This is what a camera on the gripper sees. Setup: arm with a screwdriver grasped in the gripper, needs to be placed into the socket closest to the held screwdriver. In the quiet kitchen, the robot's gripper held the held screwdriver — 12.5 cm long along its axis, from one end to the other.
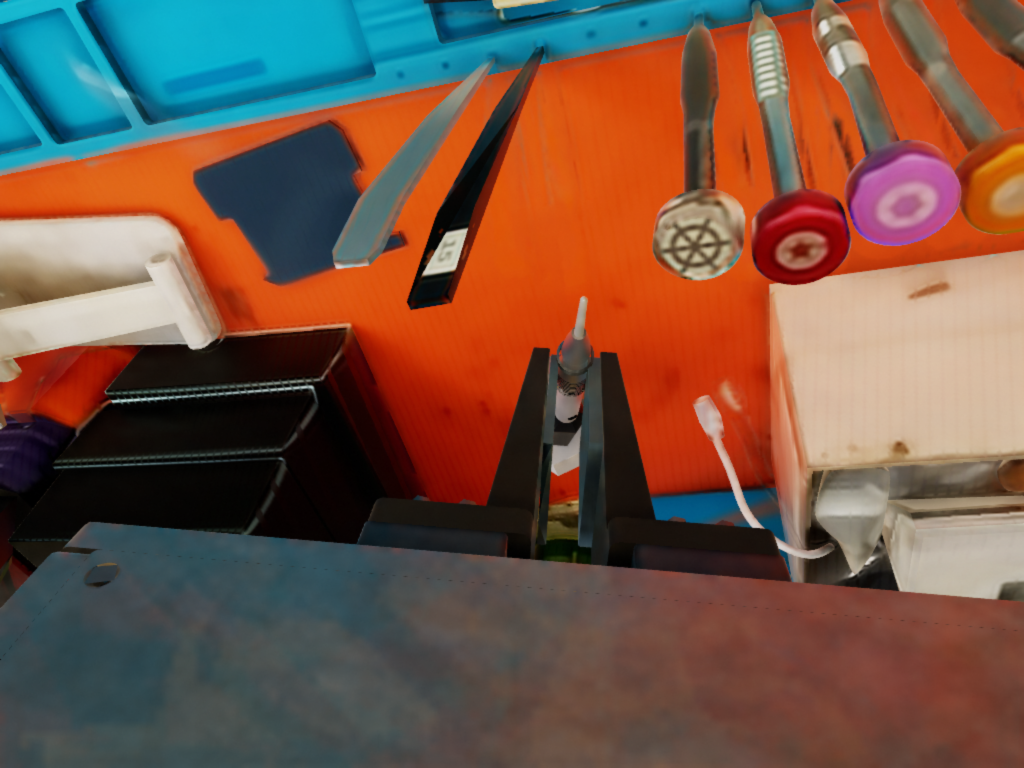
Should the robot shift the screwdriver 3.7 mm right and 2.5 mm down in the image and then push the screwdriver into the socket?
No. That move goes the wrong way. Swing the screwdriver's back end 5 degrees left and 4 degrees up in the image, pivoting on its leading end. Shift the screwdriver 3.7 mm left and 2.5 mm down in the image. Then guide it straight in.
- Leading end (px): (566, 414)
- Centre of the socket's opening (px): (556, 423)
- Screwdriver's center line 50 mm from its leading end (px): (570, 385)
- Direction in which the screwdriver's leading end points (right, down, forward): [0.05, 0.21, 0.98]
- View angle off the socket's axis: 14 degrees

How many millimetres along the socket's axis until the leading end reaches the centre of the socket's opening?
Unclear from nearly end-on: roughly 0 to 15 mm. A look from the side would settle it.
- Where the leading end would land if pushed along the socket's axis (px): (566, 416)
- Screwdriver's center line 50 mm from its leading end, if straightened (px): (554, 374)
